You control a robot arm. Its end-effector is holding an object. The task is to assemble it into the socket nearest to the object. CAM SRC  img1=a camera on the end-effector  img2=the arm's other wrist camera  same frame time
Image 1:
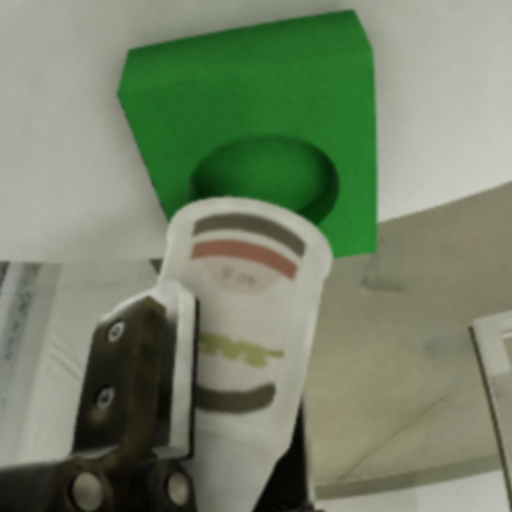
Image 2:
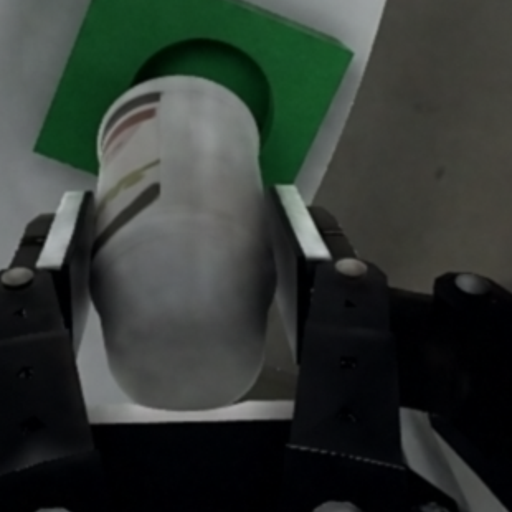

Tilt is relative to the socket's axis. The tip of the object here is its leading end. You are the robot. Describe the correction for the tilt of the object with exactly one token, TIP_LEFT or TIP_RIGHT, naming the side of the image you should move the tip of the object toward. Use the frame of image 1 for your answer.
TIP_LEFT
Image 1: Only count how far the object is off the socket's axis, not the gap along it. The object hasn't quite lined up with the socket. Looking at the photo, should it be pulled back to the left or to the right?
It should be pulled back to the right.
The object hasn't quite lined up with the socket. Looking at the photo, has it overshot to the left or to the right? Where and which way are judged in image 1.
It has overshot to the left.
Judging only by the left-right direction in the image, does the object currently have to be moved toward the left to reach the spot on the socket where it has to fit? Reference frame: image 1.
No
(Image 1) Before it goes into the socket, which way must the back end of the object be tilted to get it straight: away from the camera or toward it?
The back end must be tilted 9° toward the camera.
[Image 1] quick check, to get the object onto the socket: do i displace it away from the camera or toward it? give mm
away from the camera, 5.1 mm
